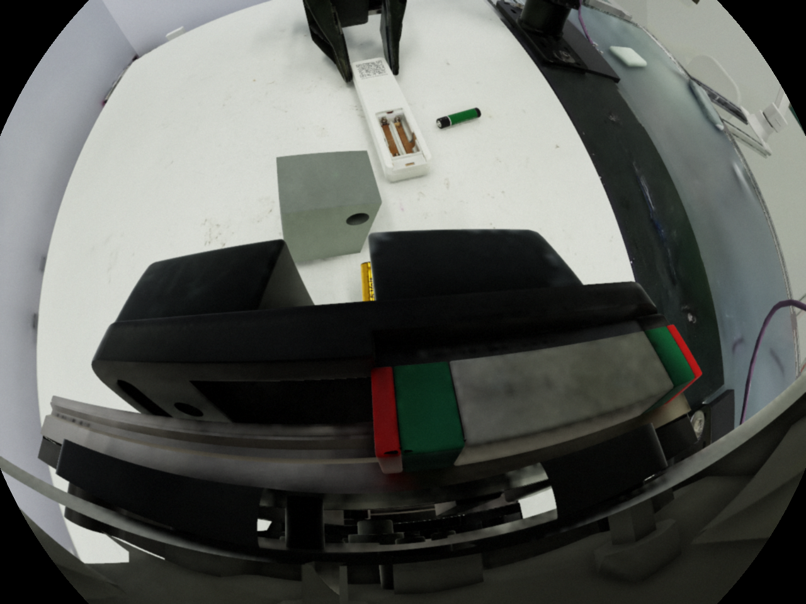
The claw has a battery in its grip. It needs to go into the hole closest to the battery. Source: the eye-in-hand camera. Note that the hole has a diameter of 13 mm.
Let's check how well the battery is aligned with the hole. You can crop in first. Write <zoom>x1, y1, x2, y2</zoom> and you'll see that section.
<zoom>290, 190, 440, 340</zoom>
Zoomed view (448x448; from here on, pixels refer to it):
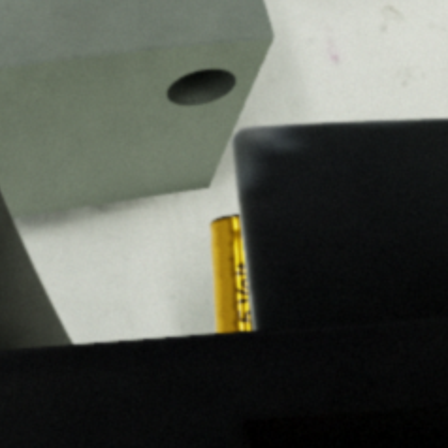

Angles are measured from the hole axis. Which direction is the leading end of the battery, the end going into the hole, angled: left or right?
right

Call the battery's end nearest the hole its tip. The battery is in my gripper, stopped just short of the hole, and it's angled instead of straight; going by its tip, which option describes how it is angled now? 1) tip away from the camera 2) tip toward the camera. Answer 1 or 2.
2

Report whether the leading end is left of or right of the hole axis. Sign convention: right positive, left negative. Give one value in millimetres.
0.6

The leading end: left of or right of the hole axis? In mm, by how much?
right, 0.6 mm

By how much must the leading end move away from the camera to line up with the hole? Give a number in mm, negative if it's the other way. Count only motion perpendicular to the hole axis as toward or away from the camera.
-2.4
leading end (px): [238, 220]
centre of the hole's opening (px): [201, 87]
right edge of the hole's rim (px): [235, 79]
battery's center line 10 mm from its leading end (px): [241, 276]
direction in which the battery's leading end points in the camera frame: [-0.07, -0.99, 0.11]
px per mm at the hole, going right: 5.4
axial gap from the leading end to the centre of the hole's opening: 26.3 mm
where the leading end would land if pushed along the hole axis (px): [205, 93]
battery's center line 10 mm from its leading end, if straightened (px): [251, 273]
